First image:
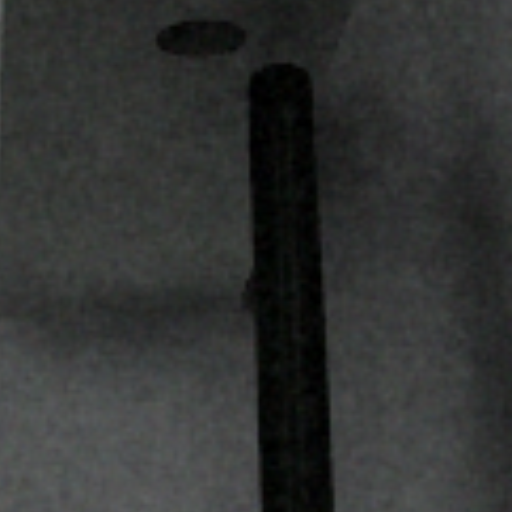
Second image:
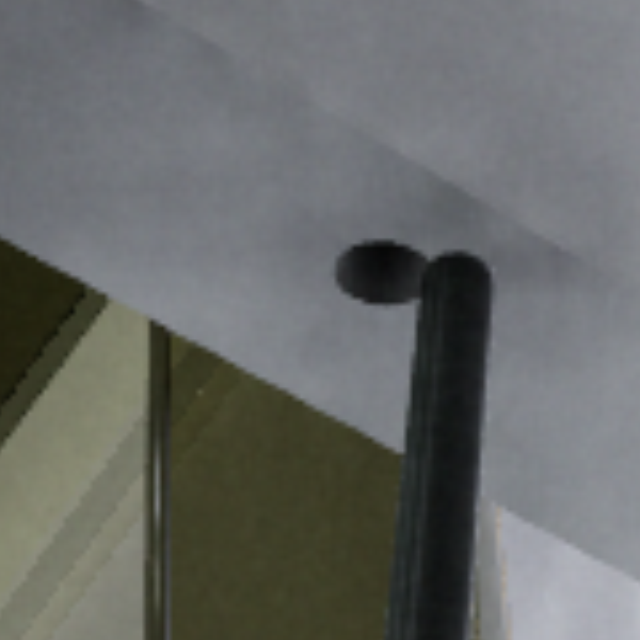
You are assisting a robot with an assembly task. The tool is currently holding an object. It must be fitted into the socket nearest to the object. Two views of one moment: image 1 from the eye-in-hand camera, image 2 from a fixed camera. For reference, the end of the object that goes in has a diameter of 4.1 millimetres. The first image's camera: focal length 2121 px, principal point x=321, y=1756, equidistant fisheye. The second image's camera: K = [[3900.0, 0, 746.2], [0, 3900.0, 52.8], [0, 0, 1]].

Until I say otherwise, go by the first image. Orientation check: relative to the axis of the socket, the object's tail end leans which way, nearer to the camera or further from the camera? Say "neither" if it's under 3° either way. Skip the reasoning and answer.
neither
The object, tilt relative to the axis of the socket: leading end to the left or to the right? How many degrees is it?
Right, 1°
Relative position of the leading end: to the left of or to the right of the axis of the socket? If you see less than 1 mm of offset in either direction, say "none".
Right
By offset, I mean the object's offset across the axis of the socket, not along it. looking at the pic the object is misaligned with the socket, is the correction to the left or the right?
to the left
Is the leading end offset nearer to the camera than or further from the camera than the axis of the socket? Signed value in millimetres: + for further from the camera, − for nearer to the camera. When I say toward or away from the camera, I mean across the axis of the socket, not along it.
2.1
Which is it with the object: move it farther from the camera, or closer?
Move it closer to the camera, 2.1 mm.
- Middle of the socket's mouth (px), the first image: x=201, y=38
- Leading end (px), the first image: x=279, y=69
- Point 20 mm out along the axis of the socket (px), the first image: x=214, y=332
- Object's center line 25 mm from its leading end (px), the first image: x=294, y=437
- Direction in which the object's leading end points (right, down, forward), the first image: [-0.04, -0.95, -0.32]
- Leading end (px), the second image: x=459, y=265
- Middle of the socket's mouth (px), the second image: x=383, y=273
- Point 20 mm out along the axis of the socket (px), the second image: x=358, y=582
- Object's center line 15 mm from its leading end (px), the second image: x=439, y=495
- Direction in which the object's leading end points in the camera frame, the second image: [0.02, -0.73, 0.68]
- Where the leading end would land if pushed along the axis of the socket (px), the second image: x=461, y=244
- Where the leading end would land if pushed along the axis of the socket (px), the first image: x=278, y=49
